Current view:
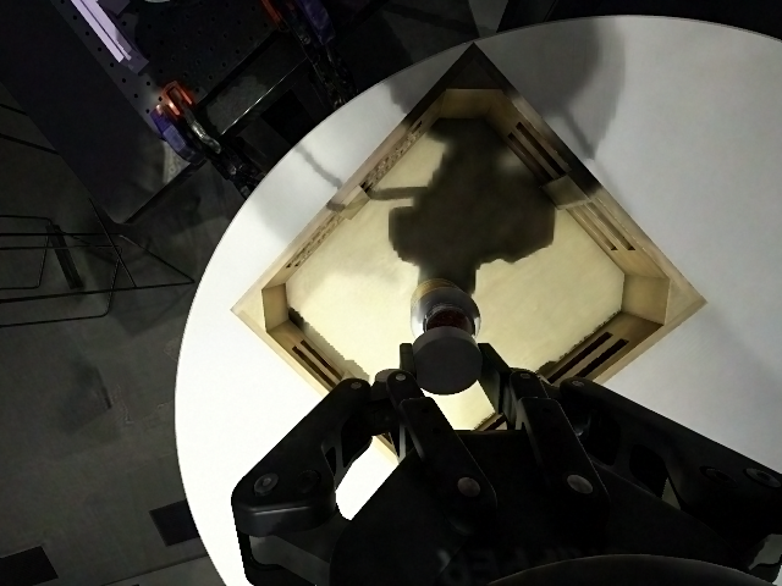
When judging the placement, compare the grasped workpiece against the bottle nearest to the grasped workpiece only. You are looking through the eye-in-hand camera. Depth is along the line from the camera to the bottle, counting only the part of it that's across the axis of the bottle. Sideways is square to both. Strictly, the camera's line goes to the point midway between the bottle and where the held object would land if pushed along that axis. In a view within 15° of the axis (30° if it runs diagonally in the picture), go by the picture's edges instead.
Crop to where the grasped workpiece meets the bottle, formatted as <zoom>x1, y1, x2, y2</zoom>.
<zoom>360, 290, 510, 440</zoom>
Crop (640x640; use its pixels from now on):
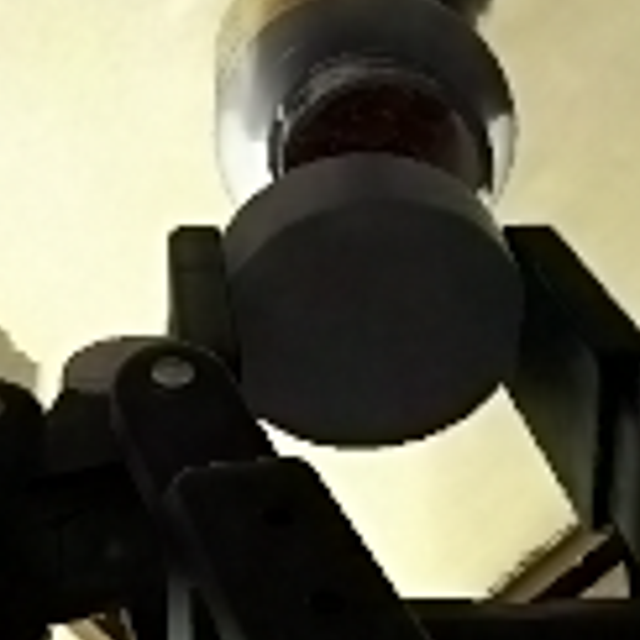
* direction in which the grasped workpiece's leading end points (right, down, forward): [0.00, -0.41, 0.91]
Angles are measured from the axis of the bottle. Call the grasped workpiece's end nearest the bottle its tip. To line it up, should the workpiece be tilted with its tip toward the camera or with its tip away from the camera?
Tilt it 15° with its tip away from the camera.
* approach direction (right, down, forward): [0.07, -0.16, 0.99]
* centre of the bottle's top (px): (384,177)
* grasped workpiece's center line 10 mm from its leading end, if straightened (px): (366,309)
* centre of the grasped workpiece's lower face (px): (356,280)
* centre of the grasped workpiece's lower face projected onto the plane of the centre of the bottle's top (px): (329,194)
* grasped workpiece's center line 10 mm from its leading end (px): (369,328)
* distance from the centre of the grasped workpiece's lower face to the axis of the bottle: 9.5 mm
